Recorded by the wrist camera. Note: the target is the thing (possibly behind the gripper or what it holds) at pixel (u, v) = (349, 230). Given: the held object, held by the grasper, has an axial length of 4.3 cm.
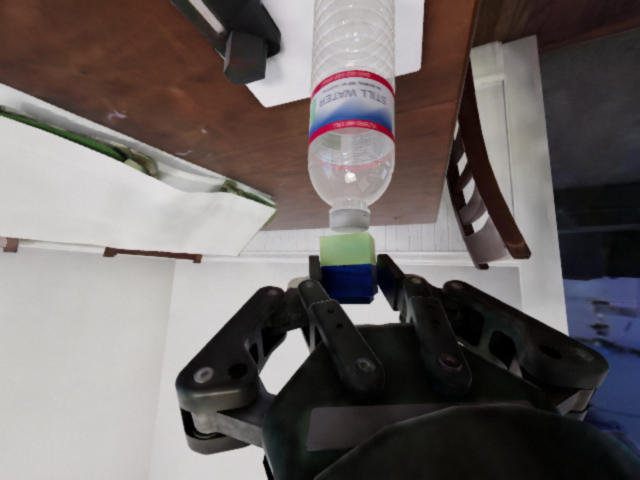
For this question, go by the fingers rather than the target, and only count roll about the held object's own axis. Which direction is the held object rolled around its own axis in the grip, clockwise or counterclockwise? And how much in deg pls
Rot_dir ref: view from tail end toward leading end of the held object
22° counterclockwise
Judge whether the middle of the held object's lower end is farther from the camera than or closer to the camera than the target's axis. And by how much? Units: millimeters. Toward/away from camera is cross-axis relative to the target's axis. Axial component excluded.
Can't tell exactly from this view: somewhere between 11.0 mm closer and 5.0 mm farther. A closer look or another angle would help.
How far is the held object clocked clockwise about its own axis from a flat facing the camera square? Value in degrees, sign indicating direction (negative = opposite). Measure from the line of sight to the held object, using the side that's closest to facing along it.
-12
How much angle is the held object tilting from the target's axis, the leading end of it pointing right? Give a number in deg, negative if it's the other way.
-4
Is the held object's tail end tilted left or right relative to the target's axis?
Right
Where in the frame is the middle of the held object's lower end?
(348, 237)
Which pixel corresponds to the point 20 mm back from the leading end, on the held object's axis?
(350, 267)
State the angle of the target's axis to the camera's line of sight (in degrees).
79
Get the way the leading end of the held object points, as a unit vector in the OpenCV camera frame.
[-0.04, -0.99, 0.15]
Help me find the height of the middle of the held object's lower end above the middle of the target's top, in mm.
6.2
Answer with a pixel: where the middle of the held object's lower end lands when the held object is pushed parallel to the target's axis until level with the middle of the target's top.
(348, 228)
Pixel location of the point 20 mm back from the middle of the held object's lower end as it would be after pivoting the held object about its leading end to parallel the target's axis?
(347, 267)
